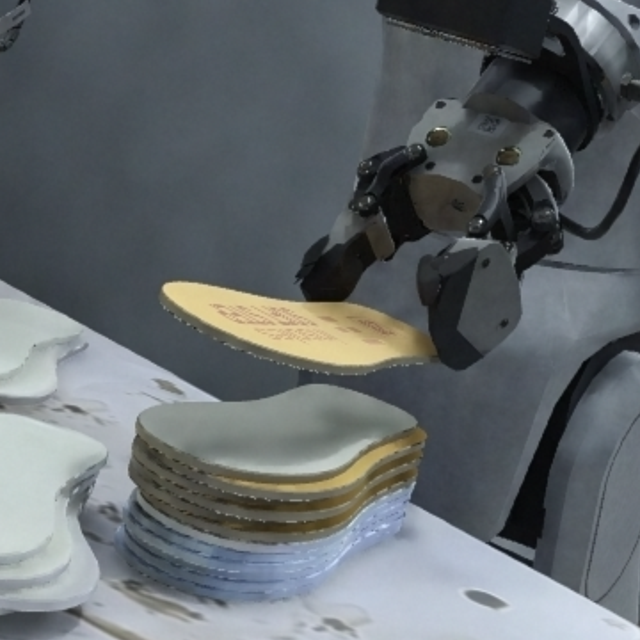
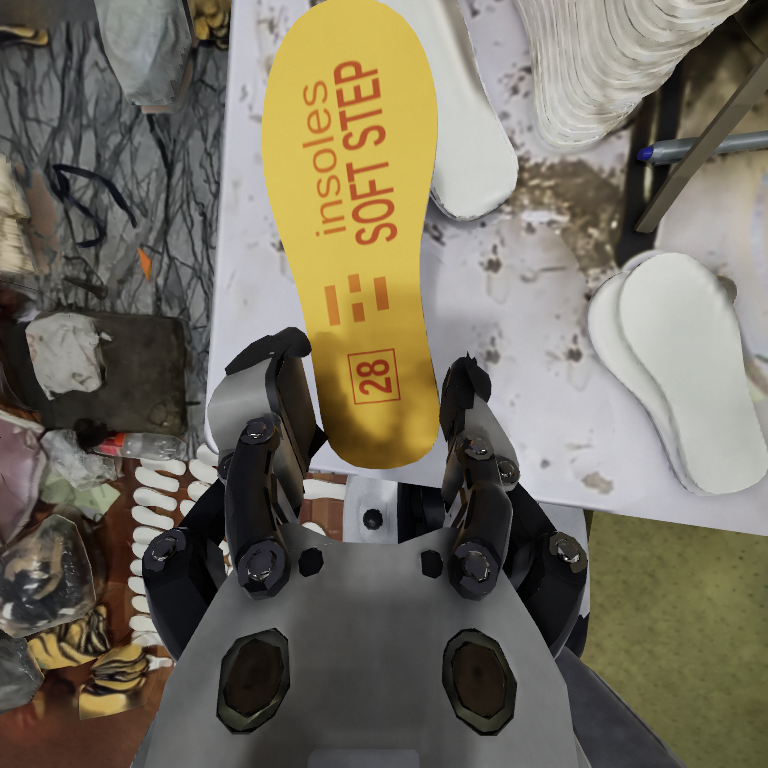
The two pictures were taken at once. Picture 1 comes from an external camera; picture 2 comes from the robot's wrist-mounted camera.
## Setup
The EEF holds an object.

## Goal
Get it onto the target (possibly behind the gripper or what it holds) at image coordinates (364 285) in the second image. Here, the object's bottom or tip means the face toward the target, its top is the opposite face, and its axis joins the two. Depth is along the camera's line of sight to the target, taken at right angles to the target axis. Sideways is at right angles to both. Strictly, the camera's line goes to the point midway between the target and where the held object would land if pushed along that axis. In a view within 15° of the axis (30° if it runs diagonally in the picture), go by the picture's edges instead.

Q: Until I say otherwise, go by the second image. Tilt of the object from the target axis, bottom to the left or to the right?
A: right
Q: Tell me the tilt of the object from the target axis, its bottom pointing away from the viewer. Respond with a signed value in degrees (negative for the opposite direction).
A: 2
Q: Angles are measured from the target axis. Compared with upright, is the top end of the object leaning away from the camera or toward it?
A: toward
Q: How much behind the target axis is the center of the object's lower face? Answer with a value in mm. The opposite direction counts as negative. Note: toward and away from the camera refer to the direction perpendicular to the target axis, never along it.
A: 0.3
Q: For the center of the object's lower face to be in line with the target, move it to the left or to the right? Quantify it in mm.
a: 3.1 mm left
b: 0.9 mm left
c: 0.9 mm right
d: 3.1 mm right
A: b
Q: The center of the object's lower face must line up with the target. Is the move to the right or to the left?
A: left
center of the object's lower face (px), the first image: (326, 339)
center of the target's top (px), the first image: (302, 426)
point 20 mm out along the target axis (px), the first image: (315, 382)
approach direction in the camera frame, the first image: [-0.32, 0.91, 0.26]
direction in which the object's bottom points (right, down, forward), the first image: [-0.41, 0.89, 0.22]
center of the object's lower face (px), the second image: (353, 260)
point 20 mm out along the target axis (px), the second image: (358, 274)
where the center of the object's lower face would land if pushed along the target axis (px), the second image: (365, 283)
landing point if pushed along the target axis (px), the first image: (300, 425)
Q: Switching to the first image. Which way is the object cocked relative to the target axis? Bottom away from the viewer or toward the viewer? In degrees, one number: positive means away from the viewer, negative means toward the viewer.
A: -1
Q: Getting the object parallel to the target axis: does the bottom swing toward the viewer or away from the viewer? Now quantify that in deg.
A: 1 degree away
